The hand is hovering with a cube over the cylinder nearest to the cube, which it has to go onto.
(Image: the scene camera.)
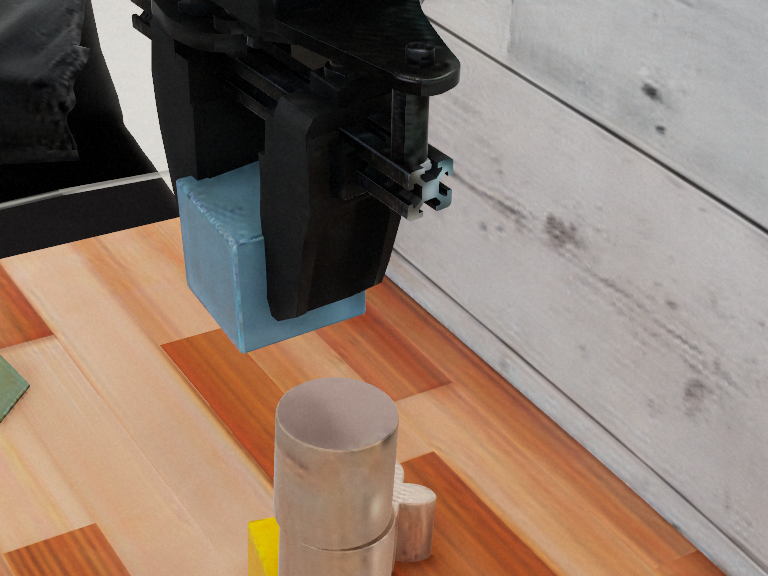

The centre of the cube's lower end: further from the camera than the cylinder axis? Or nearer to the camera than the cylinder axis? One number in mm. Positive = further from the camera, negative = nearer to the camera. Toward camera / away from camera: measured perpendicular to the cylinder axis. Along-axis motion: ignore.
-4.1
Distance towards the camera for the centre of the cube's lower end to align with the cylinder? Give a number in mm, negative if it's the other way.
-4.1
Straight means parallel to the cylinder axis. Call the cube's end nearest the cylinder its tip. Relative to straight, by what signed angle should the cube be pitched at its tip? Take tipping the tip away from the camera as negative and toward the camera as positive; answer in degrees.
+3°
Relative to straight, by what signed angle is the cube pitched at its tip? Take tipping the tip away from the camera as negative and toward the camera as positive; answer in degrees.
-3°
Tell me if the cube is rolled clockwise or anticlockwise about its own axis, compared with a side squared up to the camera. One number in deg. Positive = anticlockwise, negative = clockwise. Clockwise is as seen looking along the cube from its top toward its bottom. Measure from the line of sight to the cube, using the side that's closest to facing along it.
24
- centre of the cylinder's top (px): (337, 412)
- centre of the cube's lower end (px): (275, 300)
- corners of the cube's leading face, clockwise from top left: (186, 286), (306, 249), (366, 314), (240, 356)
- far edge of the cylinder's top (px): (337, 375)
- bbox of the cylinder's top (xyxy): [275, 375, 398, 450]
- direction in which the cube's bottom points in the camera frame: [0.00, 0.81, 0.58]
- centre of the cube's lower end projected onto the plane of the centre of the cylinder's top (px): (272, 420)
